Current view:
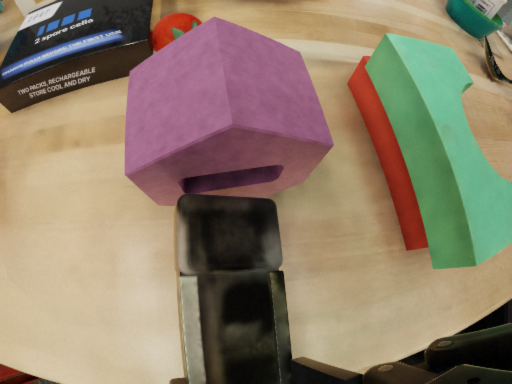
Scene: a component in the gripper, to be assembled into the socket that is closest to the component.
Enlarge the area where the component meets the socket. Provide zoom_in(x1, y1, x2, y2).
zoom_in(20, 80, 320, 380)
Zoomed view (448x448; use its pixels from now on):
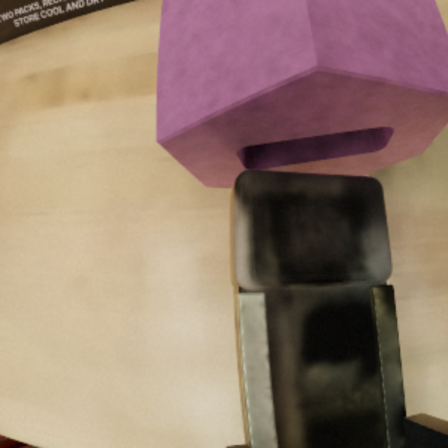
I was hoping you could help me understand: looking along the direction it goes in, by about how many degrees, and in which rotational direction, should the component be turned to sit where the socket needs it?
19° counterclockwise
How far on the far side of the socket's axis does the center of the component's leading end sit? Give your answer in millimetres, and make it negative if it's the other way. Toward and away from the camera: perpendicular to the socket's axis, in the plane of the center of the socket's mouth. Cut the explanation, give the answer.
-4.0
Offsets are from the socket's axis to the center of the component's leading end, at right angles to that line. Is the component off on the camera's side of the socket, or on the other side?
the camera's side
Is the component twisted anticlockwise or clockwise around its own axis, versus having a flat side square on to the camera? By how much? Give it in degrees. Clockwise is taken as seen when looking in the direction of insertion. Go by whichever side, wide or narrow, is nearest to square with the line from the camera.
19° clockwise
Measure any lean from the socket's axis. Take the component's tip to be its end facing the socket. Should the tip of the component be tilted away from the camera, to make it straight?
No
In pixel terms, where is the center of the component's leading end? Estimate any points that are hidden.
[306, 180]
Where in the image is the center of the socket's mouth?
[316, 149]
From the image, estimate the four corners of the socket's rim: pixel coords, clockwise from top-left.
[233, 148], [397, 124], [383, 150], [246, 171]
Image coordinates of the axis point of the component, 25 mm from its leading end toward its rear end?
[312, 273]
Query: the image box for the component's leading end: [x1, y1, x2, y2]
[233, 163, 382, 192]
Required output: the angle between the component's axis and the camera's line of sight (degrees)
70
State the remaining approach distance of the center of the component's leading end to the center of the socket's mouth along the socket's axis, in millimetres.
9.4 mm
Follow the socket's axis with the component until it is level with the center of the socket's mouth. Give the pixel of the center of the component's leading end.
[301, 147]
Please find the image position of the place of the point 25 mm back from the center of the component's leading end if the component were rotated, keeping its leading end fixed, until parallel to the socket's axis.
[322, 272]
